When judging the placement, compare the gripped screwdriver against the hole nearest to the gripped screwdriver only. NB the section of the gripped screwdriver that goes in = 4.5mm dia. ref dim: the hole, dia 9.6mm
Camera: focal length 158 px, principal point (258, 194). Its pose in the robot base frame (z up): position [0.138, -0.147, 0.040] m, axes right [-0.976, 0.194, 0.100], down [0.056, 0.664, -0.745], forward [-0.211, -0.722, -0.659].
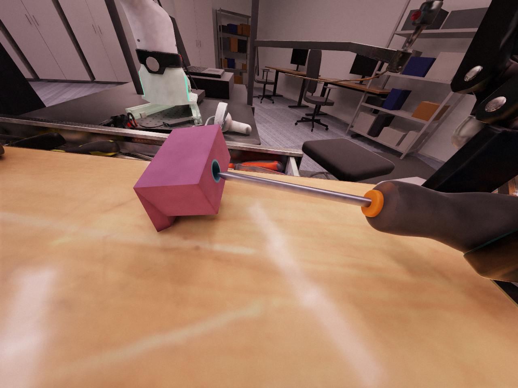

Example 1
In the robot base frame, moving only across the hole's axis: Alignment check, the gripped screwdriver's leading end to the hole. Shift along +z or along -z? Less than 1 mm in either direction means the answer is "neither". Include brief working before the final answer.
Move down in the image ≈ -1.5 mm, along [-0.04, 0.56, -0.83]
Move farther from the camera ≈ 2.6 mm, along [-0.33, -0.79, -0.52]
z: -1.5 × -0.83 + 2.6 × -0.52 = -0.1 mm
So: neither
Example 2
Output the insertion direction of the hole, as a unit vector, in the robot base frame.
[0.94, -0.25, -0.22]
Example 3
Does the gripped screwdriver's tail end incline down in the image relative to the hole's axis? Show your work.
Leading end at (217, 174)
50 mm back along its center line: (323, 195)
If it were straight, that would be at (326, 166)
The difference has a component of 28.3 px down in the image
At about 2.23 px/mm, that's 28.3 / 2.23 = 12.7 mm
Its tail end leans asin(12.7 / 50) = 15° that way, so its leading end points up in the image
So: yes
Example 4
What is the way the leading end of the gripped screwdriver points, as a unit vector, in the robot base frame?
[0.92, -0.39, 0.00]
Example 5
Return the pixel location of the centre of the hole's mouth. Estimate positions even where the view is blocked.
(216, 171)
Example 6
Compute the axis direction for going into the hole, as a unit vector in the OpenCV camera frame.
[-0.99, 0.05, 0.12]
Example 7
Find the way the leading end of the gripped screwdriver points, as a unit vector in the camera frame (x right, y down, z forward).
[-0.98, -0.20, 0.09]
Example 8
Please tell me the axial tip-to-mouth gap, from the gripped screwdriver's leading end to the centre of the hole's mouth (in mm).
1.6
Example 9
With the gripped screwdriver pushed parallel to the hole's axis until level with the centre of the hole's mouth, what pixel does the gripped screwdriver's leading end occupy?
(214, 174)
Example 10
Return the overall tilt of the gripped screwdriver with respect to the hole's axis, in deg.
15
